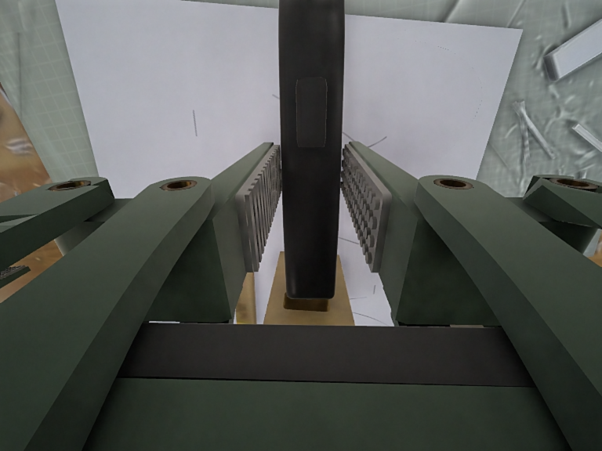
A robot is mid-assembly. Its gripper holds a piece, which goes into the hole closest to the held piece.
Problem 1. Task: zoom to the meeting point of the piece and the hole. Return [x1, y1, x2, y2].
[190, 140, 420, 370]
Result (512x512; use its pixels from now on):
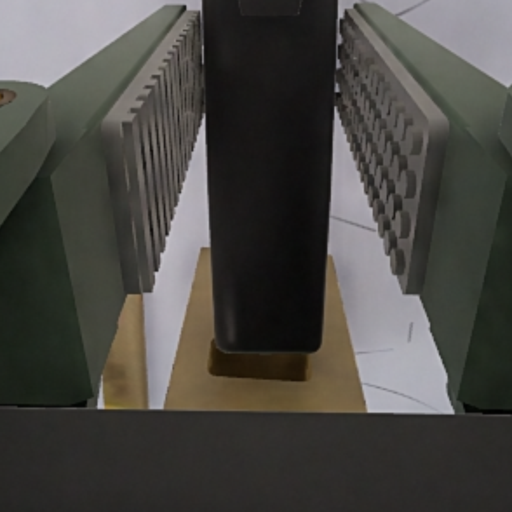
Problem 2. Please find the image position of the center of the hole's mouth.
(259, 358)
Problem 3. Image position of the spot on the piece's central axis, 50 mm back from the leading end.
(268, 172)
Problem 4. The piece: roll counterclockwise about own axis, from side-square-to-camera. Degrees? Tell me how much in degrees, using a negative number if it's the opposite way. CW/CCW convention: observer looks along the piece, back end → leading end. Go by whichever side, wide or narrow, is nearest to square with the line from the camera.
1
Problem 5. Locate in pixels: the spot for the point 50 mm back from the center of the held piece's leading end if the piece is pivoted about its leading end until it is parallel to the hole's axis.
(281, 166)
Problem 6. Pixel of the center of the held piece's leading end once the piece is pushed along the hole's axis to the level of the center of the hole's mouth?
(266, 362)
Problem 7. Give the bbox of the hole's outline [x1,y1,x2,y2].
[205, 335, 313, 382]
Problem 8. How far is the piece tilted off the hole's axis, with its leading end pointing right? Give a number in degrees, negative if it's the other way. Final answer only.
4
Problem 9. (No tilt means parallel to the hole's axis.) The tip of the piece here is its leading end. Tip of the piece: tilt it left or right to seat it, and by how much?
Left by 4°
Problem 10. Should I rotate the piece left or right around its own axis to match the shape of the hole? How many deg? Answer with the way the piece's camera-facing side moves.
0 degrees
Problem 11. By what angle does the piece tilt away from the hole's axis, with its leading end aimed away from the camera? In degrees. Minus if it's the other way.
5
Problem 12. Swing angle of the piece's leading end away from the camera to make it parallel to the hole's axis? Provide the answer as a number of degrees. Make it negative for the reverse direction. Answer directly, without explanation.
-5
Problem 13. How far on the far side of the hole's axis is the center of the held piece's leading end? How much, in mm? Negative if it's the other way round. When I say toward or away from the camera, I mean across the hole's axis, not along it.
-2
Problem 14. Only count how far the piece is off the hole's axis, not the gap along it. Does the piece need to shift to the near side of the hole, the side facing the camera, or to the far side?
far
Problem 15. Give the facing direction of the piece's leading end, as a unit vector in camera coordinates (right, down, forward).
[0.02, 0.89, 0.45]
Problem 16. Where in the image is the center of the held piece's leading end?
(268, 334)
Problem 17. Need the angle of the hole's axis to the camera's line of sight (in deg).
51 degrees
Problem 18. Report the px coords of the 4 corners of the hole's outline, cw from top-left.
(211, 335), (309, 341), (313, 382), (205, 375)
